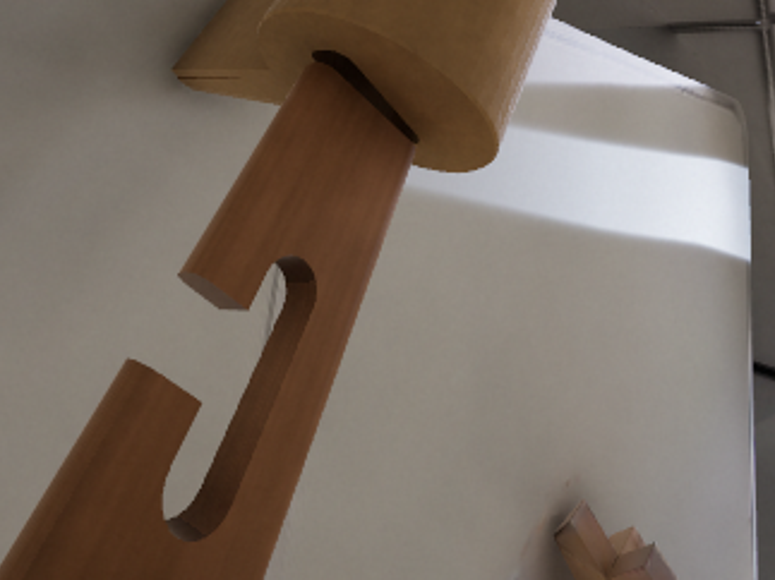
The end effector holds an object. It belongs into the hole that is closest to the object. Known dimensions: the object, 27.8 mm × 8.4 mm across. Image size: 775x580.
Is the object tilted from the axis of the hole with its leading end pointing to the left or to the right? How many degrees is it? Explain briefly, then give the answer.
Leading end at (359, 112)
50 mm back along its center line: (221, 403)
If it were straight, that would be at (204, 391)
The difference has a component of 20.1 px to the right
At about 7.35 px/mm, that's 20.1 / 7.35 = 2.7 mm
Its back end leans asin(2.7 / 50) = 3° that way, so its leading end points to the left
=> Left, 3°

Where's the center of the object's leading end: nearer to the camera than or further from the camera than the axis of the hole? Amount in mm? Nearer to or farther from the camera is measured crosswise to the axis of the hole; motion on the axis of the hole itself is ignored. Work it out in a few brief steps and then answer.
Leading end at (359, 112), hole at (367, 99)
Gap along the axis ≈ 3.8 mm
Pushed straight in, it lands at (368, 96)
Its miss has a component of 3.4 px nearer to the camera
Scale that way ≈ 1.98 px/mm
Offset = 3.4 / 1.98 = 1.7 mm
=> Nearer, 1.7 mm

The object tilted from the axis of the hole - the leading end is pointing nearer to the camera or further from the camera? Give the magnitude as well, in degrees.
Further, 13°

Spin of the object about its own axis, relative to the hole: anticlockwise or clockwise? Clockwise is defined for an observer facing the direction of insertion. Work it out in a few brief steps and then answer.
Across its leading end, its midline runs from (308, 64) to (407, 156)
Matched to the hole, that would run from (321, 60) to (394, 158)
So it's rolled about 14° anticlockwise
=> Anticlockwise
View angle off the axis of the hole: 67°
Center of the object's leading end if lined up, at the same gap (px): (358, 114)
